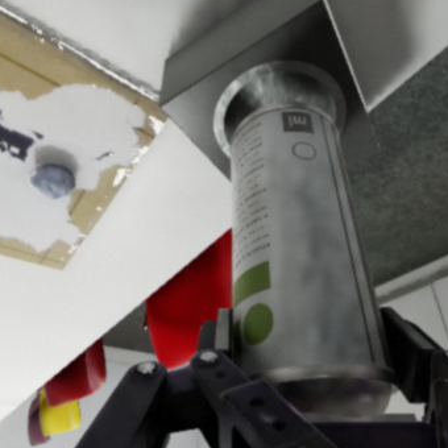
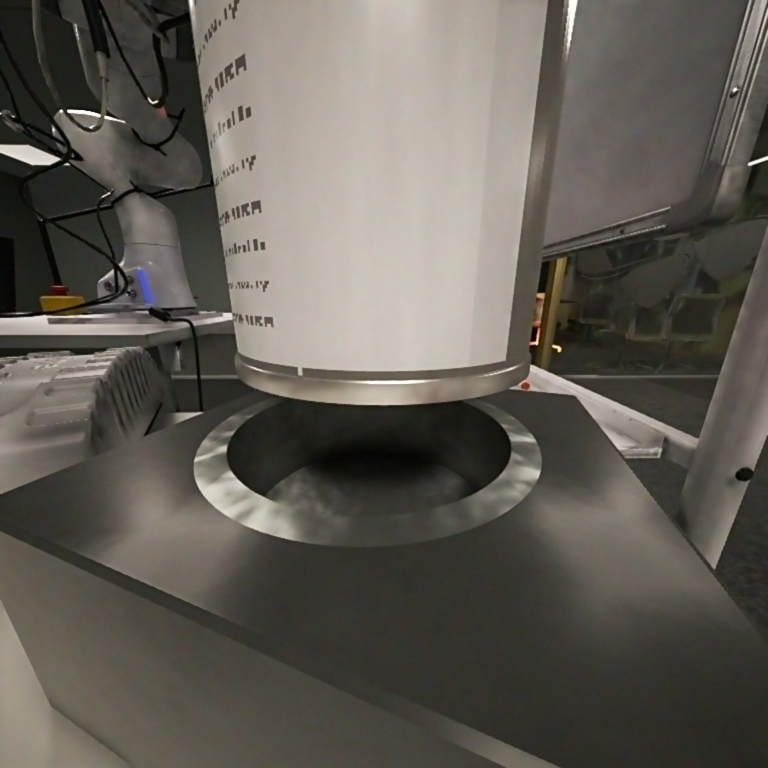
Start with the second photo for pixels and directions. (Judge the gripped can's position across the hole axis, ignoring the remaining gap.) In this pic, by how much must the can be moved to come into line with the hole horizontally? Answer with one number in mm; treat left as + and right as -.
+3 mm

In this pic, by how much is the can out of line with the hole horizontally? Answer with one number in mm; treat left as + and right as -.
-3 mm

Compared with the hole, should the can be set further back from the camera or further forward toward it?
Further back

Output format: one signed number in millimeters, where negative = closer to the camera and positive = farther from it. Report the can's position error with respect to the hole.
-2

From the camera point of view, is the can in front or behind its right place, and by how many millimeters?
In front, 2 mm
